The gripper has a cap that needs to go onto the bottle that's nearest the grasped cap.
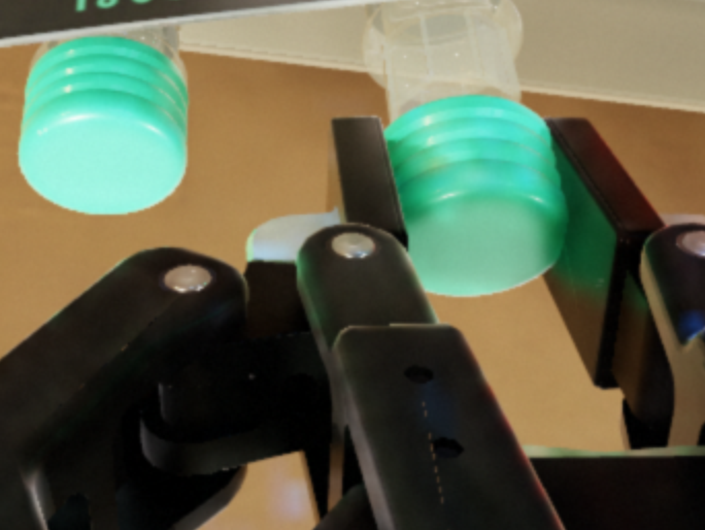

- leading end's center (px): (460, 152)
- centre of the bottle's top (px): (455, 116)
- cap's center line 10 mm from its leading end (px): (469, 208)
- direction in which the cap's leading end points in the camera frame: [-0.01, -0.76, 0.65]
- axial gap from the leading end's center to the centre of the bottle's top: 9.6 mm
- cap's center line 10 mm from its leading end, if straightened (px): (470, 208)
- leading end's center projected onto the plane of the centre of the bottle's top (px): (451, 102)

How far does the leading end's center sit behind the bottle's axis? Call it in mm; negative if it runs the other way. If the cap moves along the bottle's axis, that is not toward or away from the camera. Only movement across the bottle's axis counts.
-3.4

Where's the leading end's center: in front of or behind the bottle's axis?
in front

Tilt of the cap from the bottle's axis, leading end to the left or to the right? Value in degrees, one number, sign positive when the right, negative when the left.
1
